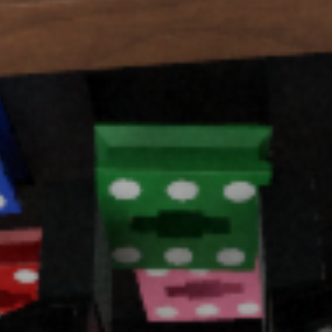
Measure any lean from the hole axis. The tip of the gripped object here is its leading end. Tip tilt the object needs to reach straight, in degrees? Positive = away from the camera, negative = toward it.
-3°
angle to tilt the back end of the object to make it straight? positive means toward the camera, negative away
-3°
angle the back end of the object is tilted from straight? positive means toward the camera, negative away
+3°
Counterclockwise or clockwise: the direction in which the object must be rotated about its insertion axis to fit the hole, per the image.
counterclockwise
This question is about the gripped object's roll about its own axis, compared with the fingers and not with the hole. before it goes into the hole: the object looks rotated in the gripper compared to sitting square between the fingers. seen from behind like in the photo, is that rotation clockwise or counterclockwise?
clockwise
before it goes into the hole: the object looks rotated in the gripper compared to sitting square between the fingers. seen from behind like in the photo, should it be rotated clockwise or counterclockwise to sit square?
counterclockwise
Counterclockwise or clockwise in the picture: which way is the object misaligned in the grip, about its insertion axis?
clockwise
